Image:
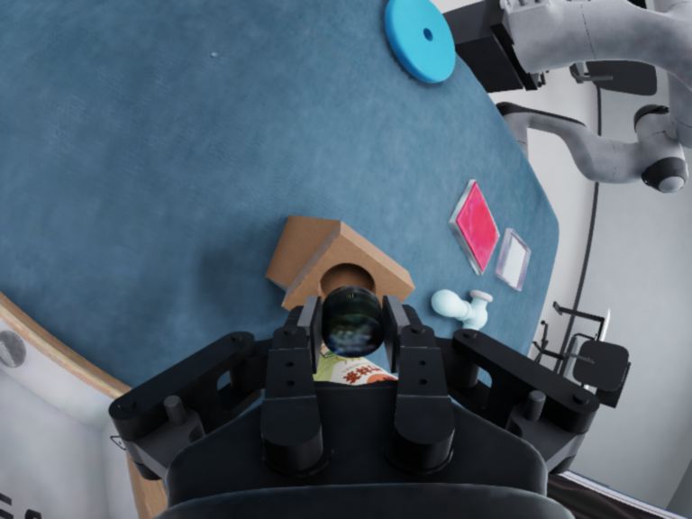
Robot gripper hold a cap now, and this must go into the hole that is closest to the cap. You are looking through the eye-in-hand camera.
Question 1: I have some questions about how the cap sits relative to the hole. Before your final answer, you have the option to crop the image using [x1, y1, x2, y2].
[290, 220, 430, 360]
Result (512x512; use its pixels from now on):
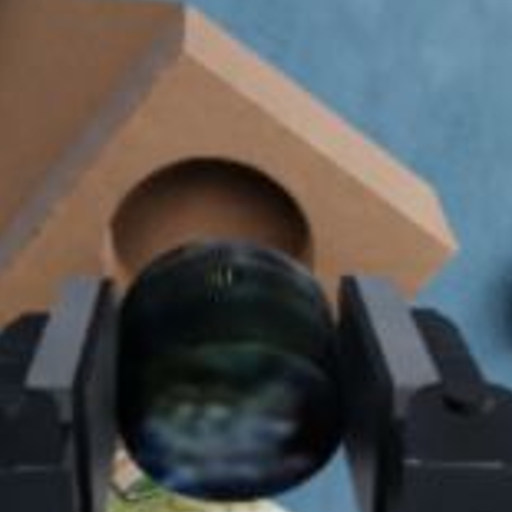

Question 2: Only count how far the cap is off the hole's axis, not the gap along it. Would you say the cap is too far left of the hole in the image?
No

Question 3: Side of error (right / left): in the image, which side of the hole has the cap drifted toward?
Right

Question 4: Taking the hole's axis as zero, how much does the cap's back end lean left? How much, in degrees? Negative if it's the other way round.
-1

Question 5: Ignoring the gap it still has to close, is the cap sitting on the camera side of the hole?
Yes

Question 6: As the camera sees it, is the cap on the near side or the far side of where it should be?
the near side

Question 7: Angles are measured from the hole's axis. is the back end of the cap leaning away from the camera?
yes

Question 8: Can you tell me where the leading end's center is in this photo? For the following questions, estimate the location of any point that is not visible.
(226, 323)

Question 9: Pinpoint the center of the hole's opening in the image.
(209, 257)

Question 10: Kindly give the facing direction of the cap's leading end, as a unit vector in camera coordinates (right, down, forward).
[-0.03, -0.55, 0.83]

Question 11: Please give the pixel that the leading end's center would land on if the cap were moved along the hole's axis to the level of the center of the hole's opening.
(223, 237)
